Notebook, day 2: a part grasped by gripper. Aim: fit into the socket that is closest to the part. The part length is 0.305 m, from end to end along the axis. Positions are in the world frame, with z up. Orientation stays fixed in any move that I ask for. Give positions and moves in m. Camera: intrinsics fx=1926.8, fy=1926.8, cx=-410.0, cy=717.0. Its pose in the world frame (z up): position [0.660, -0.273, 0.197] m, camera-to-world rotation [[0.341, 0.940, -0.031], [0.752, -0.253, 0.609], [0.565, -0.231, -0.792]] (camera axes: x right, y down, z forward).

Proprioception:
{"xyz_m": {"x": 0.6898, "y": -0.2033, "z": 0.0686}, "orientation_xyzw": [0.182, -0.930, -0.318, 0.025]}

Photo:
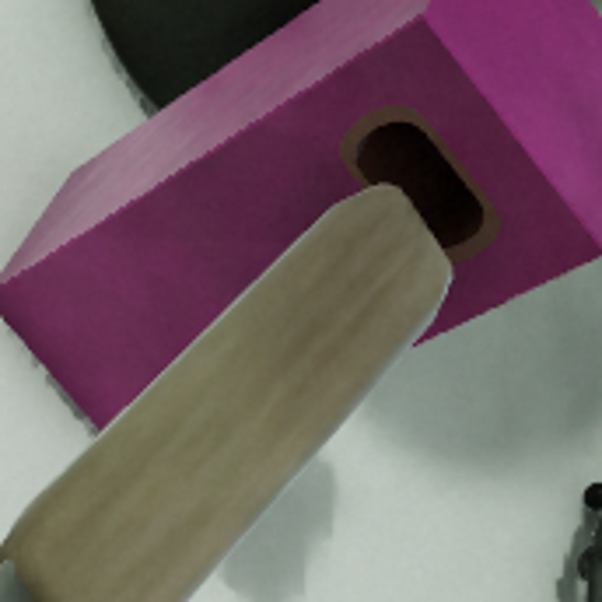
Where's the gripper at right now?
{"x": 0.6898, "y": -0.2033, "z": 0.0686}

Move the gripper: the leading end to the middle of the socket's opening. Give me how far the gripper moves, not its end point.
{"x": -0.0072, "y": 0.0138, "z": -0.0031}

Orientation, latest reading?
[0.182, -0.930, -0.318, 0.025]

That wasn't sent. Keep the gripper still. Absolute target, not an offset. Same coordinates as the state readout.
{"x": 0.6898, "y": -0.2033, "z": 0.0686}
